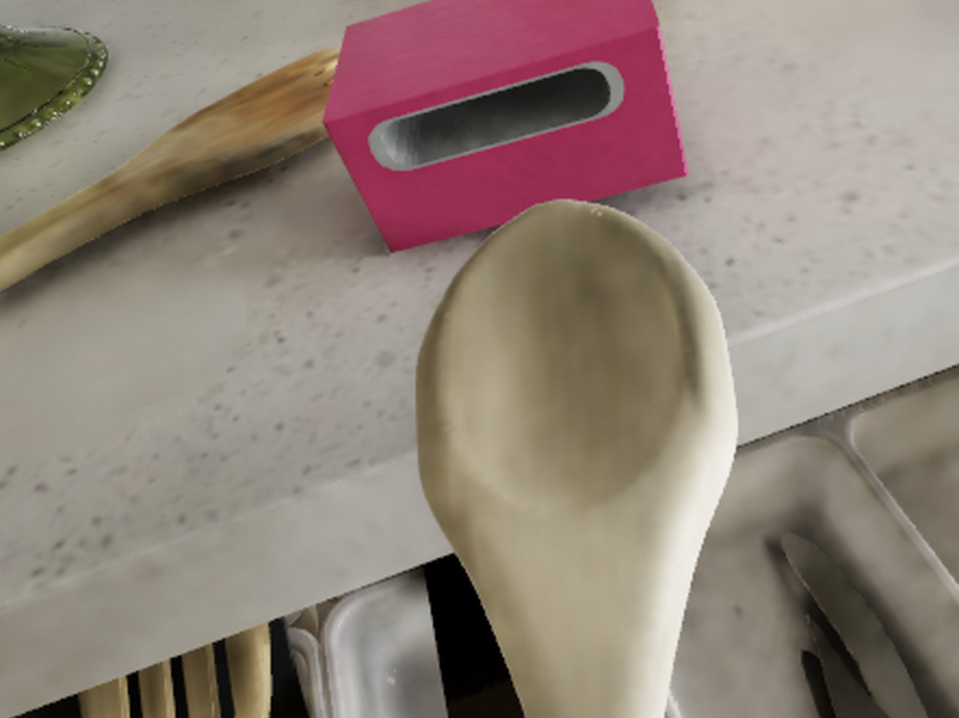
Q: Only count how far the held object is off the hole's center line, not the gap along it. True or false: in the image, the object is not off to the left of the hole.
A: True
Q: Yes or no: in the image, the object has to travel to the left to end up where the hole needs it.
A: Yes
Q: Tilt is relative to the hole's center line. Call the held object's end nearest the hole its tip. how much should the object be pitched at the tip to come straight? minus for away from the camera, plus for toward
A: -11°
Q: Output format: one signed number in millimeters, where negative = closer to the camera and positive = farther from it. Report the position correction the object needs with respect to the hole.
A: 3
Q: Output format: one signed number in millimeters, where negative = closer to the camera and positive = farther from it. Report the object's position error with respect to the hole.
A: -3
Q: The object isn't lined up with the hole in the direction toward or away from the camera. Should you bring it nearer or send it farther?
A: Farther
